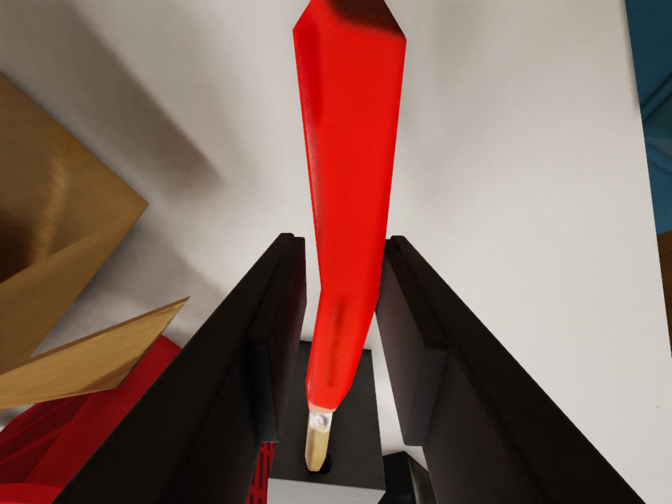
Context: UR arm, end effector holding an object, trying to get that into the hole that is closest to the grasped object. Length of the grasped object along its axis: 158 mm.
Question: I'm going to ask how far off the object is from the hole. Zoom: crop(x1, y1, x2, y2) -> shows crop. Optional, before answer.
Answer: crop(280, 404, 380, 504)
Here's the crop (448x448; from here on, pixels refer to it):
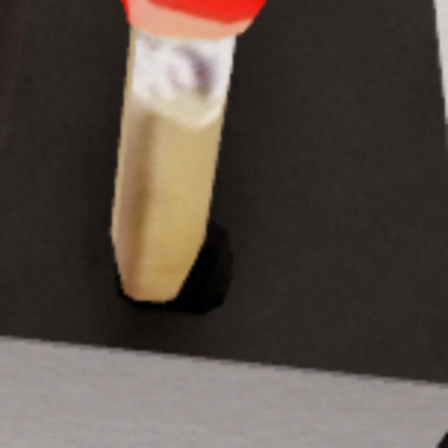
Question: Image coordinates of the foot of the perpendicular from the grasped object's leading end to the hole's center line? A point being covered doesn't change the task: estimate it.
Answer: (174, 256)
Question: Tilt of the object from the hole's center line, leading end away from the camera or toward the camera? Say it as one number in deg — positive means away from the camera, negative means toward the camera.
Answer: -6
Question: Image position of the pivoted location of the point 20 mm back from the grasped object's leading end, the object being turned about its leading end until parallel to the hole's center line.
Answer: (176, 186)
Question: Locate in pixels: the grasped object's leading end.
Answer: (152, 278)
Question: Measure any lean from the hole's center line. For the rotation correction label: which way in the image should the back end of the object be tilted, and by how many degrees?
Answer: Right, 5°
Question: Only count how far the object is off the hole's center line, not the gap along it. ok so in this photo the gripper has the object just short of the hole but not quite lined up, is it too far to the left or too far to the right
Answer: too far to the left
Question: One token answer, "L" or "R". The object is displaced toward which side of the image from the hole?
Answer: L
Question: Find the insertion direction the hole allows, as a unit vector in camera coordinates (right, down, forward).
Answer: [-0.16, 0.85, 0.51]
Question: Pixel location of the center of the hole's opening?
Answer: (173, 261)
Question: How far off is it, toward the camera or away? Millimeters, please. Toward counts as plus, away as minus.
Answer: +2.4 mm
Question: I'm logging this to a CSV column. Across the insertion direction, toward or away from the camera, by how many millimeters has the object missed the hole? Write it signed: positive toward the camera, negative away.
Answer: 2.4
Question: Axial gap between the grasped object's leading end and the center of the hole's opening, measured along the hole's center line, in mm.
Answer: 1.1 mm
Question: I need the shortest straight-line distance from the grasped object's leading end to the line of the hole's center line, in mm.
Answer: 2.9
